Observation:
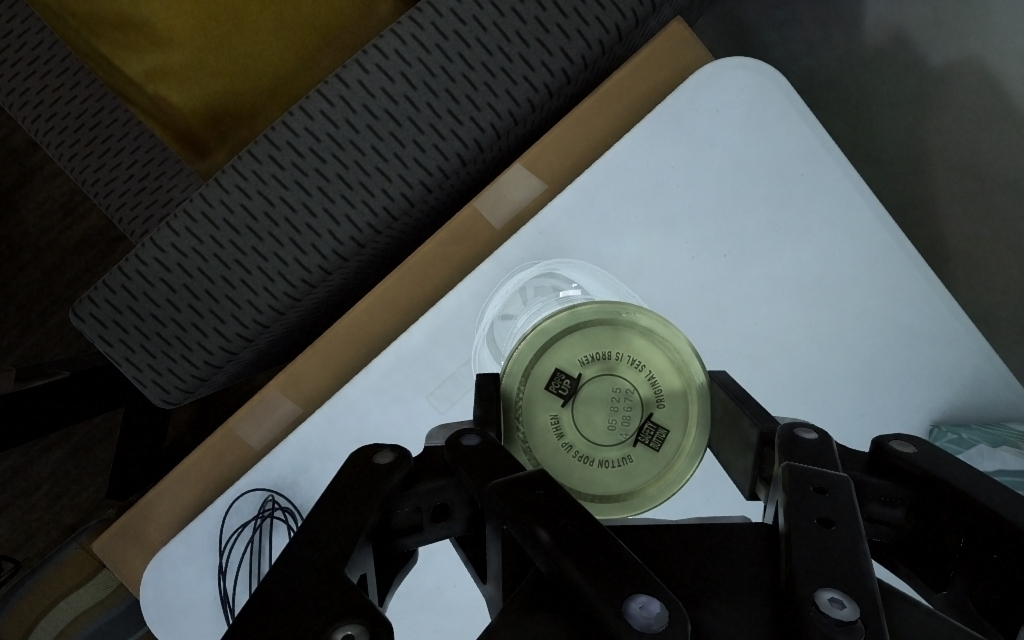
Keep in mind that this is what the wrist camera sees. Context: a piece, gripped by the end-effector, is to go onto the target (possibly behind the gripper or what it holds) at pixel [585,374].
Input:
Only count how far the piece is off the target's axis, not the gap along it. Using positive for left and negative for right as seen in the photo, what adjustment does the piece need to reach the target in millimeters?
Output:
-2.2 mm
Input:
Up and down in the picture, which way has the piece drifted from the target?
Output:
Down
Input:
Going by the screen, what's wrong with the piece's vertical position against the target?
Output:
It's low
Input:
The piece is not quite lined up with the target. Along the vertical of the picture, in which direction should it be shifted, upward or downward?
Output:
Upward
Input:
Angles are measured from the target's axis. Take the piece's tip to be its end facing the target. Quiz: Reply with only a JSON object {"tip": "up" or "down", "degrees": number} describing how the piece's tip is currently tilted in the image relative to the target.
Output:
{"tip": "down", "degrees": 5}
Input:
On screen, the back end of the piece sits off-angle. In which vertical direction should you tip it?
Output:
Down
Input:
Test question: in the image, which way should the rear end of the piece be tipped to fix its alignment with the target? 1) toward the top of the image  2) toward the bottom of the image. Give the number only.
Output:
2
